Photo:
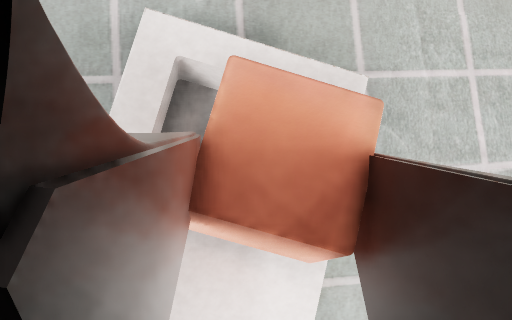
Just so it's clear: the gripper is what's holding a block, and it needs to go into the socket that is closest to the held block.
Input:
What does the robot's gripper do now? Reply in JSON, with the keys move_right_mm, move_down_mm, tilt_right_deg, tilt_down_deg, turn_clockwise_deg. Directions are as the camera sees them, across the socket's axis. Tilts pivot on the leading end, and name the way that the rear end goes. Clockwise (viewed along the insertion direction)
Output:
{"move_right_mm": -12.0, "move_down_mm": -14.4, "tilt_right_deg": 1, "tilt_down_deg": 4, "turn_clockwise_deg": -1}

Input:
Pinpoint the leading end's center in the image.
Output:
(265, 184)

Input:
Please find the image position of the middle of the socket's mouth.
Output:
(222, 133)

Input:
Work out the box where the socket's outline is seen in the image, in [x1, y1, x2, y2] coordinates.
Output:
[137, 54, 300, 214]

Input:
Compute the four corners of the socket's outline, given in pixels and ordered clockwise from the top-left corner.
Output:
(176, 54), (300, 91), (269, 214), (137, 178)

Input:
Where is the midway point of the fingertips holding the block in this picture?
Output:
(271, 157)

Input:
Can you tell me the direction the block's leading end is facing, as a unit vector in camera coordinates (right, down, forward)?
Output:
[-0.12, 0.24, 0.96]

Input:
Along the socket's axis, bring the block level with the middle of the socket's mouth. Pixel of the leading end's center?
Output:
(264, 185)

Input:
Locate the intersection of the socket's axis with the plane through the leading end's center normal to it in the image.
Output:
(222, 131)

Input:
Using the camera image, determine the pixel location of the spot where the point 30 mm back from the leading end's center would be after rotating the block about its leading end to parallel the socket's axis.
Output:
(288, 168)

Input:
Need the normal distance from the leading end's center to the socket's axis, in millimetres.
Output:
18.8 mm
